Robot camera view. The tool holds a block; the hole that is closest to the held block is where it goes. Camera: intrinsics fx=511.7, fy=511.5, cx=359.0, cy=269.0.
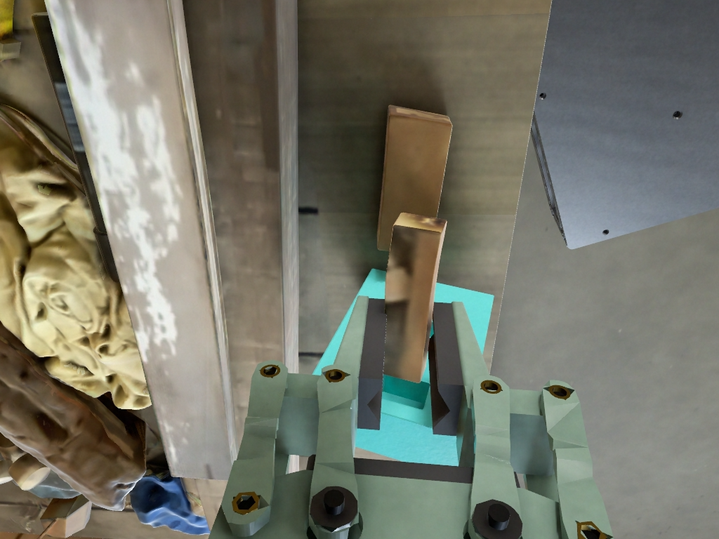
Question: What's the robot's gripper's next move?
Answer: Twist the block 2.4° counterclockwise, as seen from its rear end. Shift the block 2.7 mm farther from the camera. Then push it straight in.
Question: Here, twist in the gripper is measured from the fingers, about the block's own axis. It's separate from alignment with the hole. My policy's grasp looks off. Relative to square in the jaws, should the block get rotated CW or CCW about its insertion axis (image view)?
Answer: CCW
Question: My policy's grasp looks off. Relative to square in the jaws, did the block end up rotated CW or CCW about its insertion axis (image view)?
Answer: CW
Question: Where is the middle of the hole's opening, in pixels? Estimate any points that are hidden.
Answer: (402, 389)
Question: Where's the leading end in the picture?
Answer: (404, 371)
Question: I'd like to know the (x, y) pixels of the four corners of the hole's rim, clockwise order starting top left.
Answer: (383, 370), (431, 383), (422, 410), (373, 396)
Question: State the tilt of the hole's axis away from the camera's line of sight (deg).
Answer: 42.4°
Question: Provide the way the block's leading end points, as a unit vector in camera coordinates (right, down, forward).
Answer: [-0.01, 0.82, 0.57]
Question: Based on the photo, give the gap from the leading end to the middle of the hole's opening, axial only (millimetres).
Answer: 13.8 mm
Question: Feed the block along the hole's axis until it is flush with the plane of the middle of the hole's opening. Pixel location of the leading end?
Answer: (401, 394)
